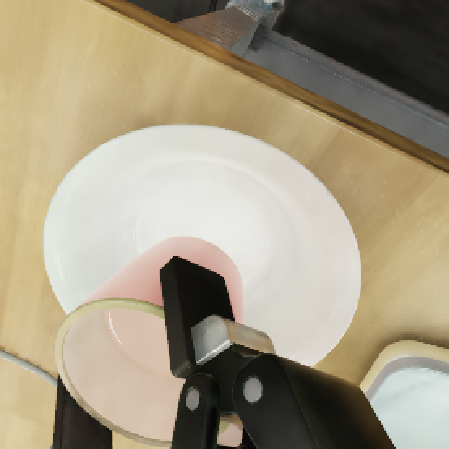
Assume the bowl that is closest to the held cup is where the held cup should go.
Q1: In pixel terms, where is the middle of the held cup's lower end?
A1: (190, 282)
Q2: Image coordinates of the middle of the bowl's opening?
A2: (187, 286)
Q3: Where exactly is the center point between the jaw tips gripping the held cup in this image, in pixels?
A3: (132, 318)
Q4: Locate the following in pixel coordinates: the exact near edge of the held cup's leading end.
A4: (205, 238)
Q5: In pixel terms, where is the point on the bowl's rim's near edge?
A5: (236, 139)
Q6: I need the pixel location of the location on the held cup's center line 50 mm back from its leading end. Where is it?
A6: (155, 351)
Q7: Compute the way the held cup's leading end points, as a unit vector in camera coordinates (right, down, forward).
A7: [0.33, -0.50, 0.80]
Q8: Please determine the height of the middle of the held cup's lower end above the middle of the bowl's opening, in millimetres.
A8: 10.8 mm
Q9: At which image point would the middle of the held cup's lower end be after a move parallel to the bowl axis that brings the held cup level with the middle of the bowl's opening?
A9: (194, 270)
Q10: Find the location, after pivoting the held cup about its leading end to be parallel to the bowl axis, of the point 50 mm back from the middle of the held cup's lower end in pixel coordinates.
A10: (164, 359)
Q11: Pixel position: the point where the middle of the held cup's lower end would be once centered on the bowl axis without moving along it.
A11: (182, 299)
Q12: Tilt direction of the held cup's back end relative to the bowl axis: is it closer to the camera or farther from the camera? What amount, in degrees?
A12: Closer, 3.0°
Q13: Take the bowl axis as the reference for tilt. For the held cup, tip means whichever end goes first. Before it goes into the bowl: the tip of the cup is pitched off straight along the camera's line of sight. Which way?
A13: Away from the lens
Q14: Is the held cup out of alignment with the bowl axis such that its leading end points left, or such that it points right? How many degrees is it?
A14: Right, 4.8°
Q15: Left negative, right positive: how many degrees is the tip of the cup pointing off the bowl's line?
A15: 4.8°
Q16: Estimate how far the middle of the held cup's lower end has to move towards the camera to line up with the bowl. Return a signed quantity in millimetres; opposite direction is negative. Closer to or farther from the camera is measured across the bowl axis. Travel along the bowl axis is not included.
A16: -11.3
